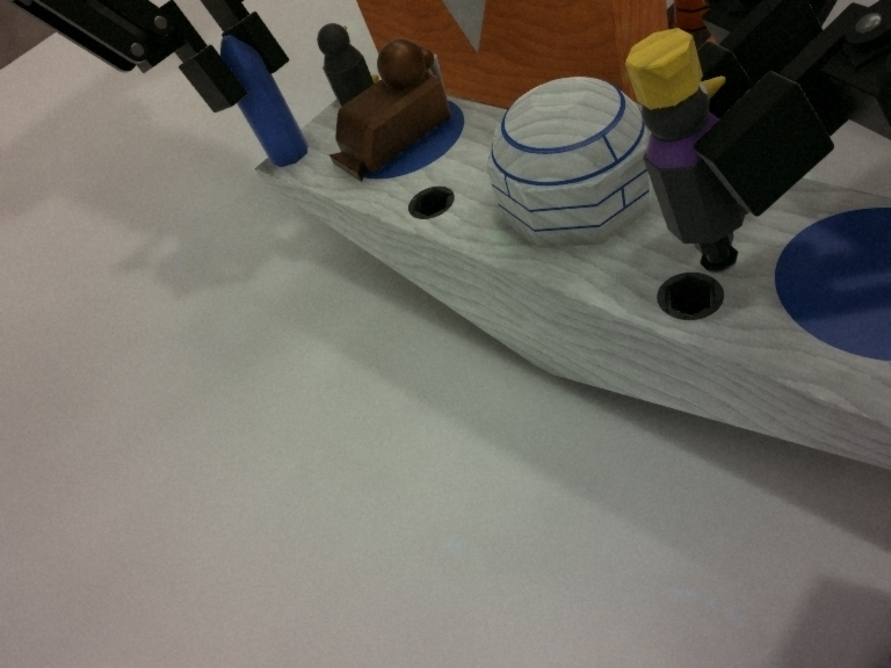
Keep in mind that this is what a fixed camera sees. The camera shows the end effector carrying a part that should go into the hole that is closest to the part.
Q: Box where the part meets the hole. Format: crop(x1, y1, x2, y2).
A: crop(610, 150, 850, 390)
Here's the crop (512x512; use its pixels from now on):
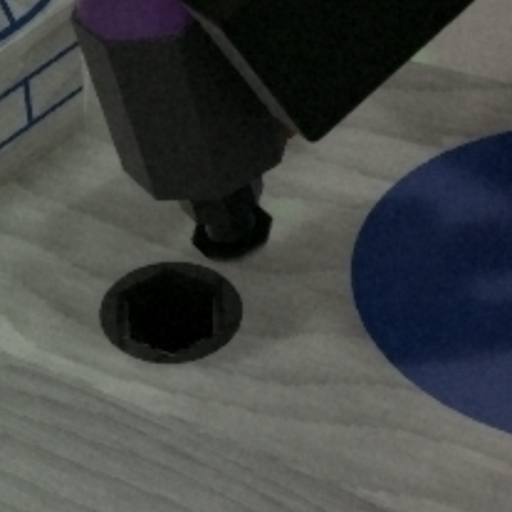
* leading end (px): [236, 246]
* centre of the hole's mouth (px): [169, 311]
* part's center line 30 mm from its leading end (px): [166, 7]
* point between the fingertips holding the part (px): [160, 50]
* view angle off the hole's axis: 41°
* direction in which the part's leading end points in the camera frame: [0.46, 0.61, 0.65]
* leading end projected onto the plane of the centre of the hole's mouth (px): [235, 306]
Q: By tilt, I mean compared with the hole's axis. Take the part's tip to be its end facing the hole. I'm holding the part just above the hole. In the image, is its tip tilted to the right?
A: Yes
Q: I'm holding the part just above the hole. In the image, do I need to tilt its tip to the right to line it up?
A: No
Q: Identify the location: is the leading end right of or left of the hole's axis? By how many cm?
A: right, 0.63 cm
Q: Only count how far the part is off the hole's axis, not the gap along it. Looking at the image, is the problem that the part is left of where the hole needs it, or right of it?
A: It's right of it.
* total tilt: 11°
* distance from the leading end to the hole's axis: 0.63 cm
